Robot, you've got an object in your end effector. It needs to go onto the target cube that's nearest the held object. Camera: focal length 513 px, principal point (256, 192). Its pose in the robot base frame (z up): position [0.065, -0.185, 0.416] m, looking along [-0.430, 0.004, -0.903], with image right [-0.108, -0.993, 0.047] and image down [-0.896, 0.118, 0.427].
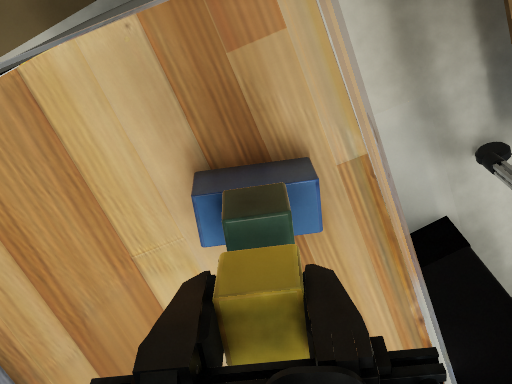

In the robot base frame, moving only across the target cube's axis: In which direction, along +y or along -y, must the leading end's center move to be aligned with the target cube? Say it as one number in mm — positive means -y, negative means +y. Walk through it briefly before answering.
Move right ≈ 0.1 mm, along [-0.01, -1.00, 0.00]
Move farther from the camera ≈ -0.2 mm, along [-1.00, 0.01, 0.00]
y: 0.1 × -1.0 + -0.2 × 0.01 = -0.1 mm
Final answer: 0.1

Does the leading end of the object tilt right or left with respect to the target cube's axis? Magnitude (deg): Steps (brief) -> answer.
Leading end at (264, 280)
20 mm back along its center line: (263, 313)
If it were straight, that would be at (267, 314)
The difference has a component of 3.8 px left
At about 2.89 px/mm, that's 3.8 / 2.89 = 1.3 mm
Its tail end leans asin(1.3 / 20) = 4° that way, so its leading end points right
Final answer: right, 4 deg

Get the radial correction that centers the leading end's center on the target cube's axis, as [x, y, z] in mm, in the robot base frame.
[0.2, -0.1, 0.0]

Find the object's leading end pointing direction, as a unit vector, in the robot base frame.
[-0.02, -0.07, -1.00]

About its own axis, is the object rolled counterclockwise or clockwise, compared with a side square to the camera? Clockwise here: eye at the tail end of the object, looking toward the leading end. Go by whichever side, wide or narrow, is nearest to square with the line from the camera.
counterclockwise

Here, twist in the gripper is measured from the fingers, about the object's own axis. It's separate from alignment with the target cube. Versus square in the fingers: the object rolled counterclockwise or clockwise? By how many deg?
counterclockwise, 1 deg

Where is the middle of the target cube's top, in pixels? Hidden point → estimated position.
(260, 247)

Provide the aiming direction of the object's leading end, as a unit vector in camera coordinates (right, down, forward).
[0.02, -0.41, 0.91]

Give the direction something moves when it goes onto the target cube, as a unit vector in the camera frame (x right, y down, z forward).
[-0.05, -0.43, 0.90]

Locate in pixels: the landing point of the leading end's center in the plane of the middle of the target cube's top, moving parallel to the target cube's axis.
(260, 247)

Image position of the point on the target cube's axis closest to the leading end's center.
(264, 280)
